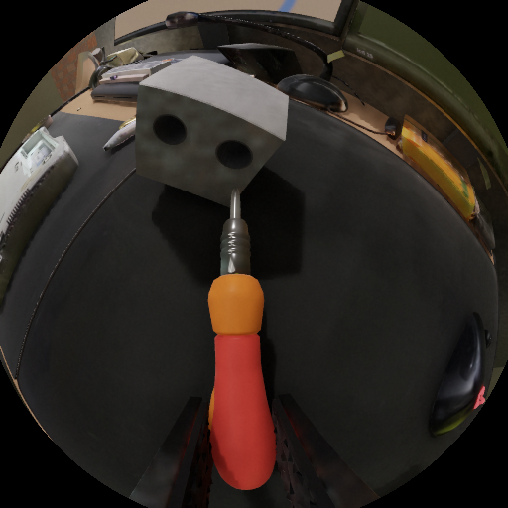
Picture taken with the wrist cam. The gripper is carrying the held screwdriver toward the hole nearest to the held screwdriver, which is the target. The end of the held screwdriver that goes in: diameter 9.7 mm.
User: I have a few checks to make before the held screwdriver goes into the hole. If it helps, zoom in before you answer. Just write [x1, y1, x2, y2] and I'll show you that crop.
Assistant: [110, 110, 310, 310]
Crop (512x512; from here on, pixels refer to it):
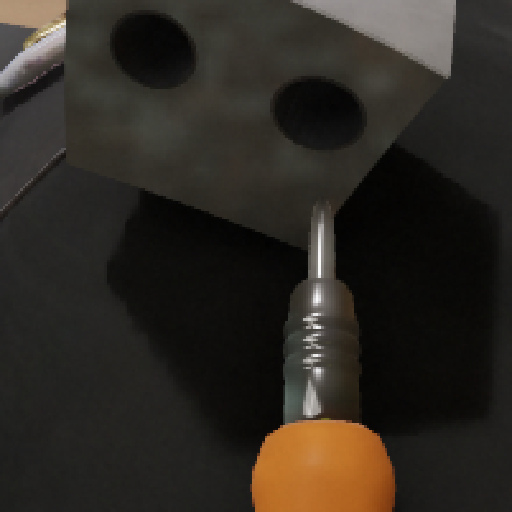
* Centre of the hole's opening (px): [318, 115]
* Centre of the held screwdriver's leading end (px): [322, 198]
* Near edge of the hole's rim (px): [328, 81]
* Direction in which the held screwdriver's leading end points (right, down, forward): [-0.04, -0.94, 0.34]
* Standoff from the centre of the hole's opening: 10.7 mm
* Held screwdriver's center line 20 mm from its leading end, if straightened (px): [291, 313]
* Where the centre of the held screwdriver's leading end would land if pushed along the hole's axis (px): [336, 151]
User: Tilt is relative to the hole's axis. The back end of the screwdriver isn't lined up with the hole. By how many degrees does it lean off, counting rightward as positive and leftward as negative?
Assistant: +11°
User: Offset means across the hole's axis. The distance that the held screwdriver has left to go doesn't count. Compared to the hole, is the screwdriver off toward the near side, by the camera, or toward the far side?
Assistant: Toward the far side, 6.4 mm.
